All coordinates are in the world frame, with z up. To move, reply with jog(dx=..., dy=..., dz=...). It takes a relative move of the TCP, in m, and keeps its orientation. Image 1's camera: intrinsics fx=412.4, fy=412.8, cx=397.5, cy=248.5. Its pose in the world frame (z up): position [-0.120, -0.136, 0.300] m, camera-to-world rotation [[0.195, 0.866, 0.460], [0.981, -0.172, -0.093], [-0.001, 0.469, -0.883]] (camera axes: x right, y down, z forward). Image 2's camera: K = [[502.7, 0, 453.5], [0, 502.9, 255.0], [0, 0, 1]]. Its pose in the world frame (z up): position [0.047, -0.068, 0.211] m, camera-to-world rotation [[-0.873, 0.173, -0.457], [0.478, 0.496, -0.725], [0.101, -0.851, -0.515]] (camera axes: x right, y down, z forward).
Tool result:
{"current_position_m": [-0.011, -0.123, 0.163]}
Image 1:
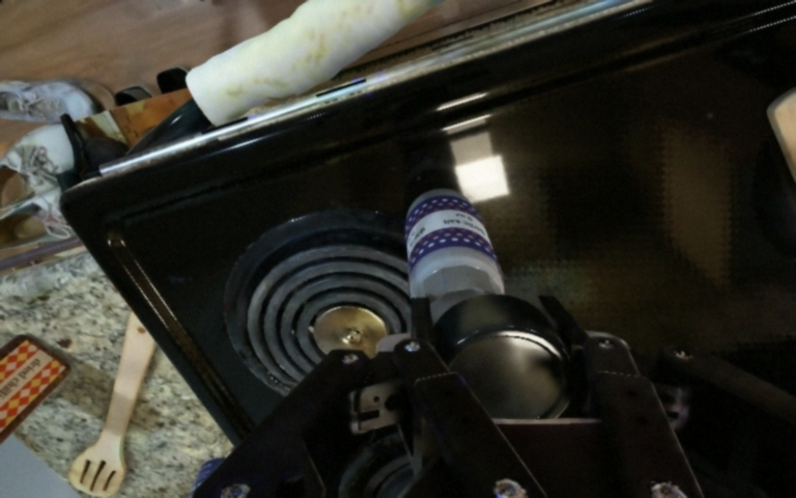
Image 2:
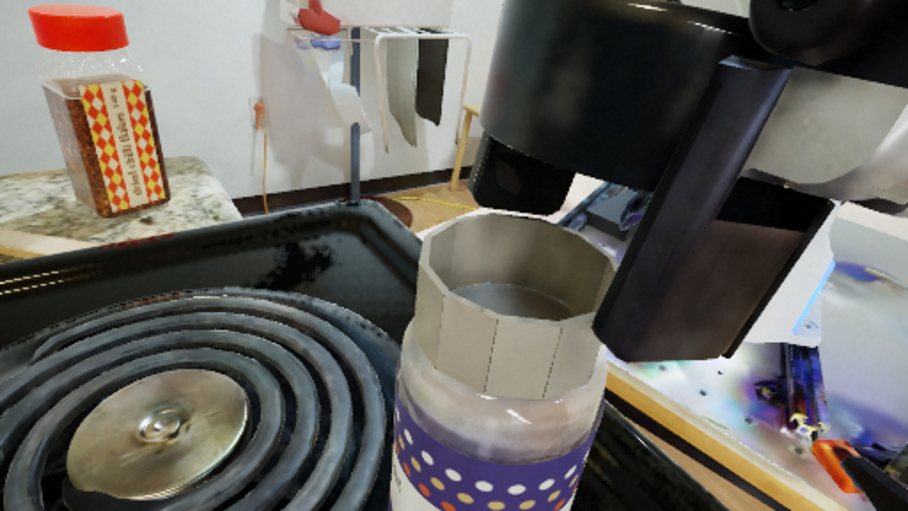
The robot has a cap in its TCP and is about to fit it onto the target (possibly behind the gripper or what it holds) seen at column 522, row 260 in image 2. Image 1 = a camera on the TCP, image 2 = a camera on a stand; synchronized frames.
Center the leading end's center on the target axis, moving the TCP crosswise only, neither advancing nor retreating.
jog(dx=0.008, dy=-0.007, dz=0.000)
